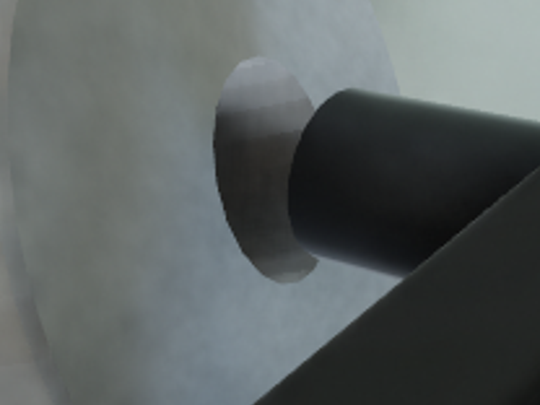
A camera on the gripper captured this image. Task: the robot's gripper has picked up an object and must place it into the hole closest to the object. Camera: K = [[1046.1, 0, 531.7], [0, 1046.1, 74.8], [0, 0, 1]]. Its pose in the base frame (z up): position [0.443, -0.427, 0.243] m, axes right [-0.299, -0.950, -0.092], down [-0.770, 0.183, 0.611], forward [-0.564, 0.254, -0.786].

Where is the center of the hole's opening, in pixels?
(278, 168)
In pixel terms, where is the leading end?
(342, 173)
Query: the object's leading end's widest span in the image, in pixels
173 px
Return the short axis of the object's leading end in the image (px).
95 px
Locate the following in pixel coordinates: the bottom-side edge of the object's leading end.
(333, 257)
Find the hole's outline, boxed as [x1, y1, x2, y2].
[212, 56, 333, 284]
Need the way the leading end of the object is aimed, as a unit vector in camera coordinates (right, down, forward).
[-0.90, -0.15, 0.41]
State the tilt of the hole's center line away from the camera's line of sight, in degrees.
61.1°
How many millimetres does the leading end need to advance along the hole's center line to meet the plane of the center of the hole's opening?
7 mm
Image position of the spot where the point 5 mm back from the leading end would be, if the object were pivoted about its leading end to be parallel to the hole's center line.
(412, 160)
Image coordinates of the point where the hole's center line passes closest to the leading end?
(366, 152)
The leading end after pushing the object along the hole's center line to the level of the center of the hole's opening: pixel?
(250, 189)
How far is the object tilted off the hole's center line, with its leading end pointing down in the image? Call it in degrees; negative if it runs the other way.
-18.8
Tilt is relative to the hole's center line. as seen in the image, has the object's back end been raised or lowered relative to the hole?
it's been lowered.
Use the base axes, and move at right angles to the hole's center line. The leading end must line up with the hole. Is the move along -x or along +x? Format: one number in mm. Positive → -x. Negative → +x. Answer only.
2
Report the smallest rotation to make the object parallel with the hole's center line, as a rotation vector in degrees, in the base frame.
[19, 0, 9]
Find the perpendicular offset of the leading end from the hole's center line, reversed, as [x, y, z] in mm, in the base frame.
[-1.9, 0.0, -4.0]
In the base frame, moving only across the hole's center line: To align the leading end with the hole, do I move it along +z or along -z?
-z
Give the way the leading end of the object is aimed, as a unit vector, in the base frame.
[0.15, 0.93, -0.33]
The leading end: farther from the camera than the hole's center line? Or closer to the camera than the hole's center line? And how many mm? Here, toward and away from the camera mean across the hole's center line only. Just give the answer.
Closer, 4 mm
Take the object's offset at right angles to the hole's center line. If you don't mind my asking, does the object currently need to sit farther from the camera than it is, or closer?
farther
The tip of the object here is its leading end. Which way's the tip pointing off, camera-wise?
Away from the camera.
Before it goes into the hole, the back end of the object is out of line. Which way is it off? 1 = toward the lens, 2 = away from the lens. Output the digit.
1
